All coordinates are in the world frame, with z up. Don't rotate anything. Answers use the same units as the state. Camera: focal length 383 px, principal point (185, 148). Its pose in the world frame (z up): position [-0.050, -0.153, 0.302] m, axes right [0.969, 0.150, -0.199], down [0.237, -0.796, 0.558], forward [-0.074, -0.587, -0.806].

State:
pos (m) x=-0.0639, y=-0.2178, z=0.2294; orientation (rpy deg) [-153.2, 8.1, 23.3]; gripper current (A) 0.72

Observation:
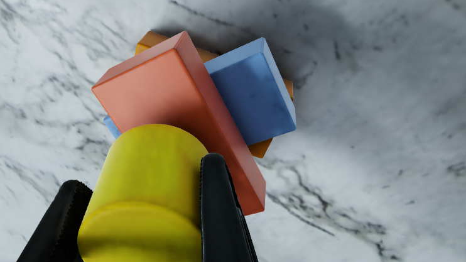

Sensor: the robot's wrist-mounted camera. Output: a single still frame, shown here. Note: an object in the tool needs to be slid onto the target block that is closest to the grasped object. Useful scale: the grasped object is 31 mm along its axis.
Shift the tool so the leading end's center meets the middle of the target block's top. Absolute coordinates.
x=-0.0593, y=-0.2188, z=0.2195
